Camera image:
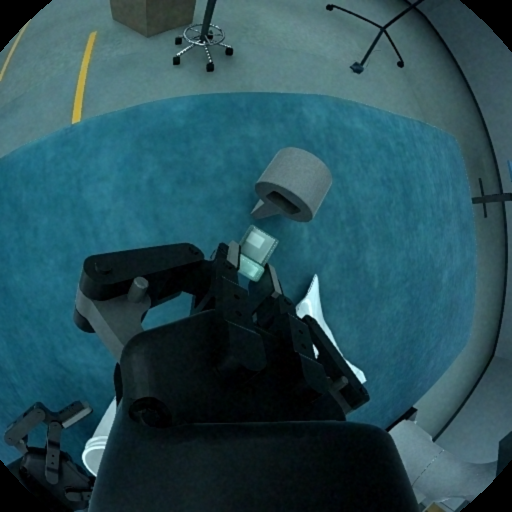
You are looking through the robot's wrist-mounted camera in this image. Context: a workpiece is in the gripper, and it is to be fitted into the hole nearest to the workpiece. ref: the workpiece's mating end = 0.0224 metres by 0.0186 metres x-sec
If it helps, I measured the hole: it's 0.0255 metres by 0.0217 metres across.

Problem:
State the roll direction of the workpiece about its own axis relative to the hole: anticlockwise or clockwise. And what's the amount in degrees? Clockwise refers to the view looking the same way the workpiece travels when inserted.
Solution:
15° anticlockwise

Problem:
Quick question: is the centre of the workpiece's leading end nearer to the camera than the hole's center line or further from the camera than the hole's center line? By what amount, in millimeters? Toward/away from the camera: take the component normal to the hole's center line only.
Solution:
3 mm nearer

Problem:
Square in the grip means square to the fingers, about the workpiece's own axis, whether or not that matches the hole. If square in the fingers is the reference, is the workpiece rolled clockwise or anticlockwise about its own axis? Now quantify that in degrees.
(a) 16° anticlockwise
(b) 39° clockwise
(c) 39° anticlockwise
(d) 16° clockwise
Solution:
a

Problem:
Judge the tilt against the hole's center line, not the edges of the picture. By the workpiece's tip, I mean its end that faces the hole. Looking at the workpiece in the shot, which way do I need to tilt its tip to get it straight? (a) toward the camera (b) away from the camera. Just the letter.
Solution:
b

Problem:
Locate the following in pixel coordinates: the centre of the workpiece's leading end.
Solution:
(264, 233)

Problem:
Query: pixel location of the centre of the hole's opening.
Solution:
(283, 203)

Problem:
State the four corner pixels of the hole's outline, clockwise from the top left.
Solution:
(264, 196), (274, 189), (302, 211), (289, 215)

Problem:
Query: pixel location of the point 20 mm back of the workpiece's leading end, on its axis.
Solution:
(249, 258)

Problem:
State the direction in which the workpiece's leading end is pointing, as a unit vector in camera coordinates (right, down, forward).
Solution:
[0.51, -0.86, 0.05]

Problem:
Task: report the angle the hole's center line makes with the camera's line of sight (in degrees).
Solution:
67

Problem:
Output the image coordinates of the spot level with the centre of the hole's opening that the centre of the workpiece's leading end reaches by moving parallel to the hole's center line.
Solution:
(283, 202)

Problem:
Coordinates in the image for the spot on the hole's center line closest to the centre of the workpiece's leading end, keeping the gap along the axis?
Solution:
(264, 234)
